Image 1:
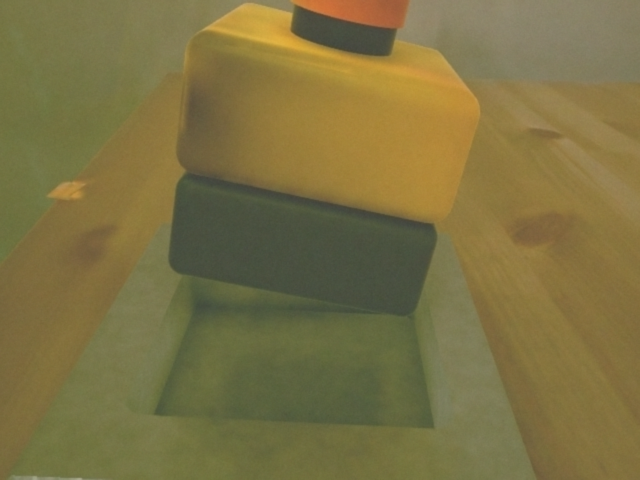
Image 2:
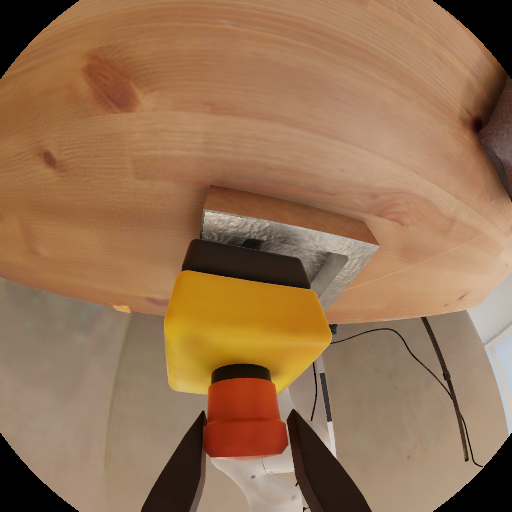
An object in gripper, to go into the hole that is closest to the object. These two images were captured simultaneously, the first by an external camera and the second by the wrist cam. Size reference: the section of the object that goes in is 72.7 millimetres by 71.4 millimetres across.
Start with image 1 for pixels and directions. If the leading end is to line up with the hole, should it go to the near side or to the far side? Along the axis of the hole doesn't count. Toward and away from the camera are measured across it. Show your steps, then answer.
Image 1: leading end at [300, 245], hole at [298, 324]
Image 2: leading end at [237, 287], hole at [283, 284]
Let g be the gap along the axis, d the offset away from image 1's camera, and s the offset to the right in image 1
s ≈ 0.1 mm
In image 1 it looks 25.7 mm out along the axis: 0.83 g + 0.56 d = 25.7
In image 2 it looks -32.3 mm across the axis (right is positive): -0.92 d + 0.4 s = -32.3
Solving: g = 7.2 mm, d = 35.2 mm
Final answer: Near side

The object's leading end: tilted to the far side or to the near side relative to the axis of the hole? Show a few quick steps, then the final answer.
If it were straight, the object would be seen about 63° from end-on
It's seen about 65° from end-on
Its tail end leans 65 - 63 = 2° to the far side, so its leading end points to the near side
Final answer: Near side

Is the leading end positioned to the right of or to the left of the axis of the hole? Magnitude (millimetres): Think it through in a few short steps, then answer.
Leading end at [300, 245], hole at [298, 324]
Gap along the axis ≈ 7.1 mm
Pushed straight in, it lands at [299, 264]
Its miss has a component of 0.4 px right
Scale that way ≈ 3.25 px/mm
Offset = 0.4 / 3.25 = 0.1 mm
Final answer: Right, 0.1 mm

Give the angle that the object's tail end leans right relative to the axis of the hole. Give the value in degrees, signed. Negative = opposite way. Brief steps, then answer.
Leading end at [300, 245]
50 mm back along its center line: [329, 95]
If it were straight, that would be at [302, 93]
The difference has a component of 27.4 px right
At about 3.4 px/mm, that's 27.4 / 3.4 = 8.1 mm
Its tail end leans asin(8.1 / 50) = 9° that way, so its leading end points left
Final answer: +9
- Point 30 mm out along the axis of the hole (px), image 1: [299, 229]
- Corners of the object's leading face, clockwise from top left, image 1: [215, 188], [396, 224], [414, 322], [165, 275]
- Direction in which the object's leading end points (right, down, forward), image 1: [-0.19, 0.89, 0.41]
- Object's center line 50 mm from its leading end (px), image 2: [237, 350]
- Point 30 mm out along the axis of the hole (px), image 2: [289, 318]
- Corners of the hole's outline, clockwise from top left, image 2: [244, 236], [351, 256], [307, 312], [224, 305]
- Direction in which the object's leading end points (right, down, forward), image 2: [-0.06, -0.58, 0.81]
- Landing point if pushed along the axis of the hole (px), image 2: [237, 279]

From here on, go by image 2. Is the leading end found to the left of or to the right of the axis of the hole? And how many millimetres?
Left, 33.9 mm

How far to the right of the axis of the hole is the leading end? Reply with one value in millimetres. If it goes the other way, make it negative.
-33.9

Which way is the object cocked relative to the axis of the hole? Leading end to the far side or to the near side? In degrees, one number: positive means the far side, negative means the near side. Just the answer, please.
+9

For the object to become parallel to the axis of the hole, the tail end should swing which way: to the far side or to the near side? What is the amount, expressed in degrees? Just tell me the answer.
Far side, 9°
